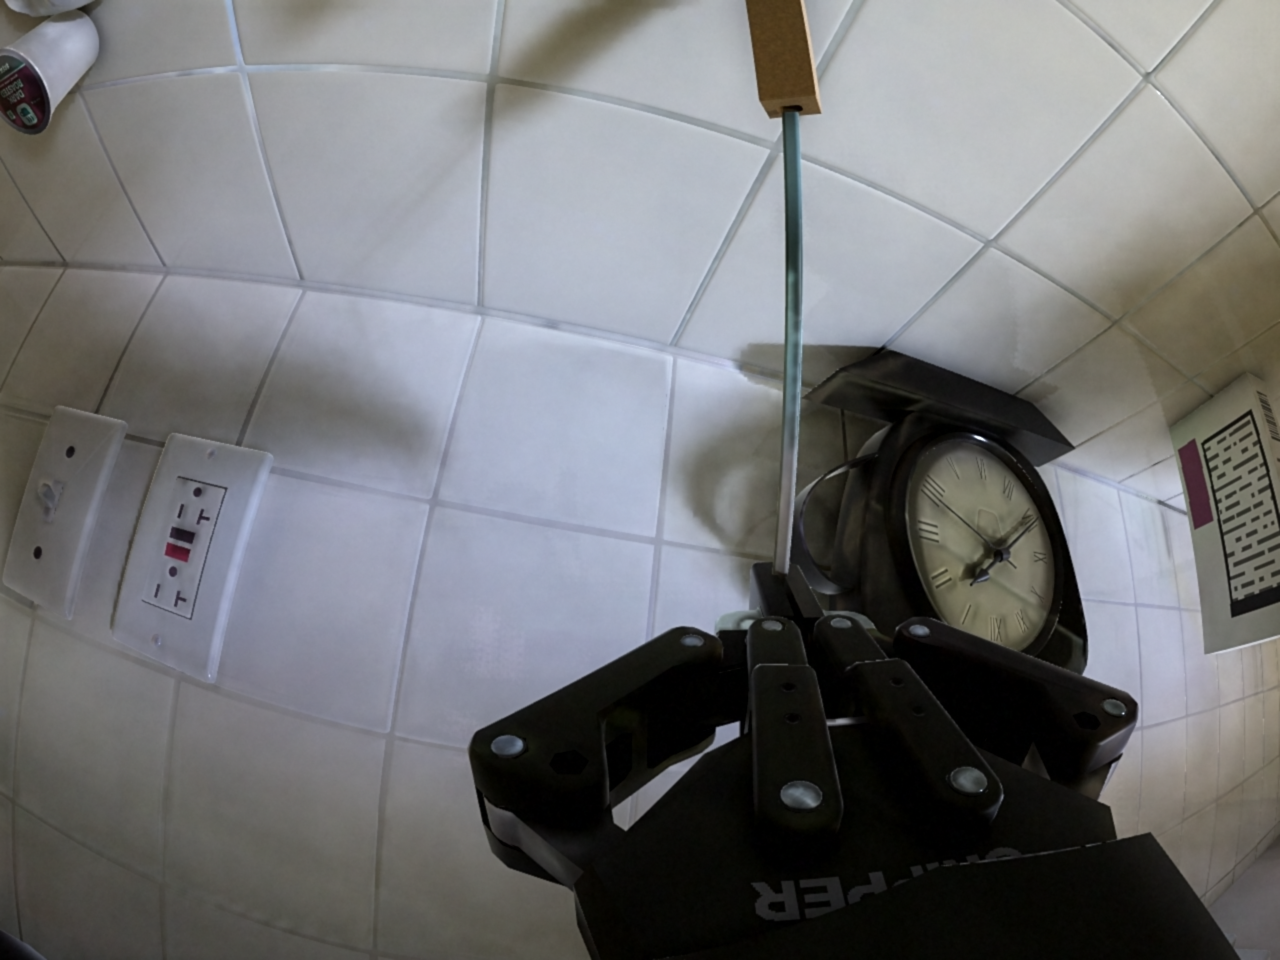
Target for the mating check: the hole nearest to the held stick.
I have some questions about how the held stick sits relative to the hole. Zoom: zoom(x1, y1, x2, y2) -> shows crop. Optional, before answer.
zoom(720, 70, 870, 220)
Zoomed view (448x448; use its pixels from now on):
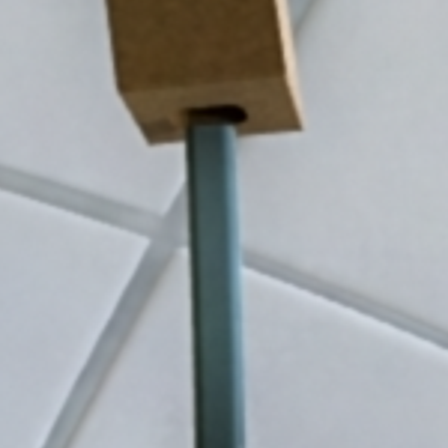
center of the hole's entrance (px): (208, 116)
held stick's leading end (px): (209, 130)
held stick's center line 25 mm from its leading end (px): (219, 392)
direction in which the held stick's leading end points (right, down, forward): [0.00, -0.97, -0.24]
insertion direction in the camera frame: [-0.06, -0.97, -0.24]
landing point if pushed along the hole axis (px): (207, 116)
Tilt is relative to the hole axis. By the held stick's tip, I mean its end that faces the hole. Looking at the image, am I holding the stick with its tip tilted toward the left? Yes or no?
No
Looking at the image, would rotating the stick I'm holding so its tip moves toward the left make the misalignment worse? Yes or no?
No
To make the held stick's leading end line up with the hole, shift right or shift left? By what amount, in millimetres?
0.0 mm
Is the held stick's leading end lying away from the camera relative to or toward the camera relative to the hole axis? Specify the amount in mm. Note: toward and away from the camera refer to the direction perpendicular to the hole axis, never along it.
toward, 0.1 mm
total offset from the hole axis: 0.1 mm
